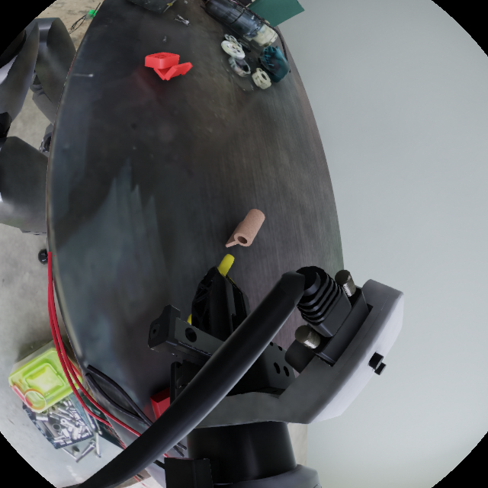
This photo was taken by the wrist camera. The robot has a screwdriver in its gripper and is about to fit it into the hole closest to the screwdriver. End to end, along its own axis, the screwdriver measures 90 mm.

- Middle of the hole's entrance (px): [242, 240]
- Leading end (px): [230, 256]
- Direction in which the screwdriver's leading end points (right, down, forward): [0.47, -0.80, 0.38]
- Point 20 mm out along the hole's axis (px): [232, 257]
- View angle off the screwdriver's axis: 72 deg
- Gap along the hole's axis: 21 mm
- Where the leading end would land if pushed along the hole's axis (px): [241, 237]
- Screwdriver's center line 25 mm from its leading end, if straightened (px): [215, 281]

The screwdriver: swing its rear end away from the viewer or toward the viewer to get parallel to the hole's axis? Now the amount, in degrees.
11 deg toward

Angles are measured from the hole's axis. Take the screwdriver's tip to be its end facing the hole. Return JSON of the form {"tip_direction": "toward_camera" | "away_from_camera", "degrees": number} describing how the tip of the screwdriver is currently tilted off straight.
{"tip_direction": "toward_camera", "degrees": 11}
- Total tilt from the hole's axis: 11 deg
